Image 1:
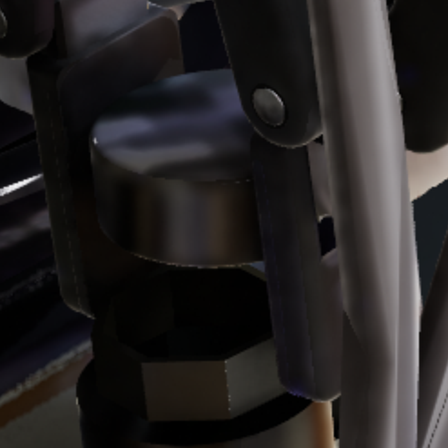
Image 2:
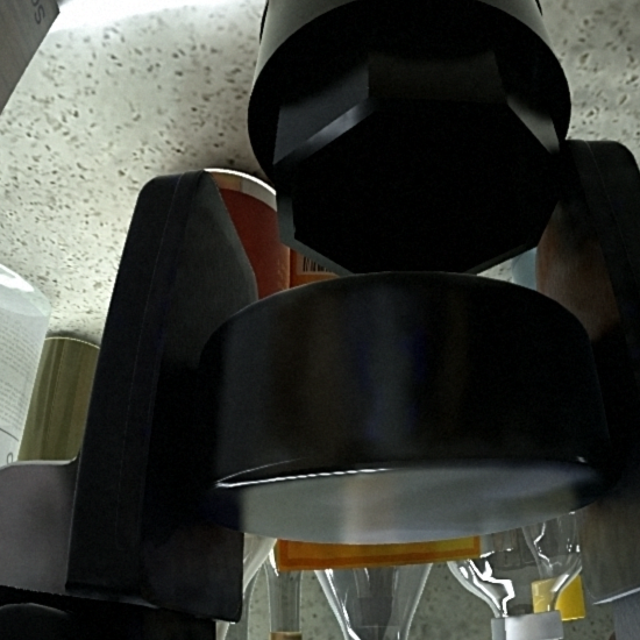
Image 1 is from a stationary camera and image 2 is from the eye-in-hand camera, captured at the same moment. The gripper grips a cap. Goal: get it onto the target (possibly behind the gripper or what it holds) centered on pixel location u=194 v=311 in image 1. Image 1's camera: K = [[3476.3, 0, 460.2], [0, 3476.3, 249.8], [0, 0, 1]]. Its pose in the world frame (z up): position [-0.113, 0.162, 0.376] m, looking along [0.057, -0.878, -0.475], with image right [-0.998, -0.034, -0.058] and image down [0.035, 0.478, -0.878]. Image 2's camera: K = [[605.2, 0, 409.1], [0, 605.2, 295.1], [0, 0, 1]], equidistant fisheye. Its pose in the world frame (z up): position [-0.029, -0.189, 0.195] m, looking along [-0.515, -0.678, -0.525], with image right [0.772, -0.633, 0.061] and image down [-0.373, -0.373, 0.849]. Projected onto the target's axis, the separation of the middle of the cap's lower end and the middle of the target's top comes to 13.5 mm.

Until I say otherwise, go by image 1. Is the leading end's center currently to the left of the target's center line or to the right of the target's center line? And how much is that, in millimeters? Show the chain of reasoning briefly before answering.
Leading end at (226, 209), target at (194, 311)
Gap along the axis ≈ 13.5 mm
Pushed straight on, it lands at (236, 302)
Its miss has a component of 42.0 px right
Scale that way ≈ 7.85 px/mm
Offset = 42.0 / 7.85 = 5.4 mm
Final answer: 5.4 mm right
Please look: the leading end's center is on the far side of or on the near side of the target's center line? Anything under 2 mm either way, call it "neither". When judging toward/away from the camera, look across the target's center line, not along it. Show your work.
Image 1: leading end at (226, 209), target at (194, 311)
Image 2: leading end at (395, 371), target at (417, 208)
Let g be the gap along the axis, d the offset away from image 1's camera, and s the offset to the right in image 1
s ≈ 5.4 mm
In image 1 it looks 12.4 mm out along the axis: 0.87 g + 0.48 d = 12.4
In image 2 it looks -3.1 mm across the axis (right is positive): 0.69 d - 0.72 s = -3.1
Solving: g = 13.6 mm, d = 1.1 mm
Final answer: neither
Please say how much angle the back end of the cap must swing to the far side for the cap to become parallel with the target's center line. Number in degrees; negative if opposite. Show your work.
If it were straight, the cap would be seen about 63° from end-on
It's seen about 63° from end-on
Its back end leans 63 - 63 = 0°
Final answer: 0
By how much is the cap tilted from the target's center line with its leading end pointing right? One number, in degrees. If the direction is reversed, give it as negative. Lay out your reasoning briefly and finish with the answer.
Leading end at (226, 209)
10 mm back along its center line: (220, 138)
If it were straight, that would be at (219, 138)
The difference has a component of 1.0 px right
At about 8.03 px/mm, that's 1.0 / 8.03 = 0.1 mm
Its back end leans asin(0.1 / 10) = 1° that way, so its leading end points left
Final answer: -1
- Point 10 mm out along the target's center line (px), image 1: (187, 242)
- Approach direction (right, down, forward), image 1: [0.06, 0.88, 0.48]
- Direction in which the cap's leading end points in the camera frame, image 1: [0.05, 0.88, 0.47]
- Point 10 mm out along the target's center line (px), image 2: (426, 304)
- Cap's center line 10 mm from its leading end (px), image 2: (402, 487)
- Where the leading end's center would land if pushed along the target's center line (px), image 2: (388, 242)
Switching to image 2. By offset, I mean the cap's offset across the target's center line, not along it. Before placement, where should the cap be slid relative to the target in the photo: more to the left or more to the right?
It should be slid more to the right.
